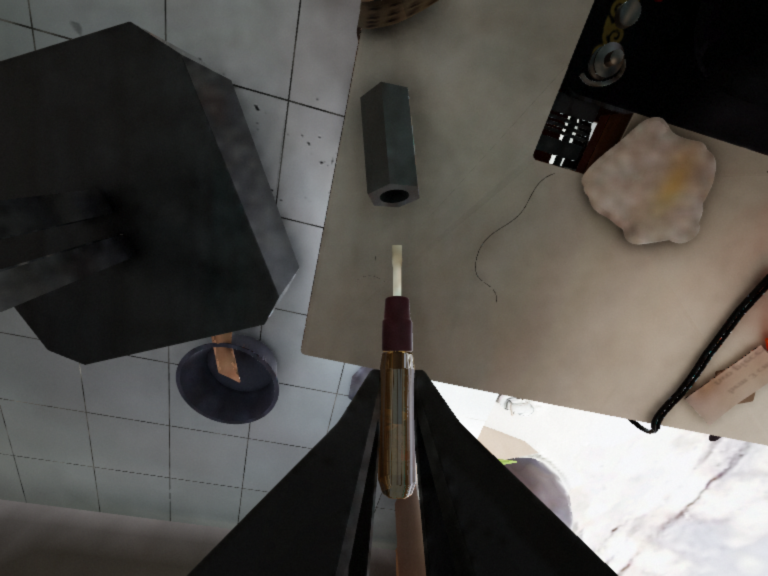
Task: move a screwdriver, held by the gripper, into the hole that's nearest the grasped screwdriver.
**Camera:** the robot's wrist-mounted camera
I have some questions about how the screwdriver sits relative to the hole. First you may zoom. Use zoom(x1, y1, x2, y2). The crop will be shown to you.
zoom(260, 120, 480, 340)
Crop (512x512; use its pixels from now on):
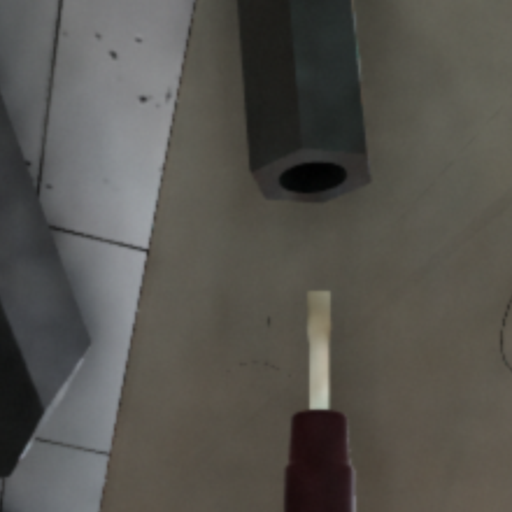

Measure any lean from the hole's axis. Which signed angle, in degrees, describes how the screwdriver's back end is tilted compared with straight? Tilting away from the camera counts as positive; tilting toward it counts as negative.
-8°

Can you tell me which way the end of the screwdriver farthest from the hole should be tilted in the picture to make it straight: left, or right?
Right

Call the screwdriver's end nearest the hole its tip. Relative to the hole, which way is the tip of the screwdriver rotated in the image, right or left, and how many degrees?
Right, 5 degrees

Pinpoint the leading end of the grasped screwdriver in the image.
(319, 291)

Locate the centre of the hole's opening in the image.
(312, 178)

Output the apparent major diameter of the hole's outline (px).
69

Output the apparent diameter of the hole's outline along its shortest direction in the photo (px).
31

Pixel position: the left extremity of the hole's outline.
(278, 181)

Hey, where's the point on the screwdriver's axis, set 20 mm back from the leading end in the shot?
(319, 403)

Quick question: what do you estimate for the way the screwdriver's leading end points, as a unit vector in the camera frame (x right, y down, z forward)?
[0.01, -0.96, 0.28]

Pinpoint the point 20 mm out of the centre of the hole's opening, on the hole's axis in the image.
(322, 286)

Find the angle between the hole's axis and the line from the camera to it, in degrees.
65

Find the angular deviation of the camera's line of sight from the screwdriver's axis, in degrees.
66

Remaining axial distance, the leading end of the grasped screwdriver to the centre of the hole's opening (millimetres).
21.0 mm

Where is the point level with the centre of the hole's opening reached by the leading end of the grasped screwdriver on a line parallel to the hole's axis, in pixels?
(309, 177)

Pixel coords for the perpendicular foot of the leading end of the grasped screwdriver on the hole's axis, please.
(322, 291)

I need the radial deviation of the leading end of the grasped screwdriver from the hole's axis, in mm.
0.8
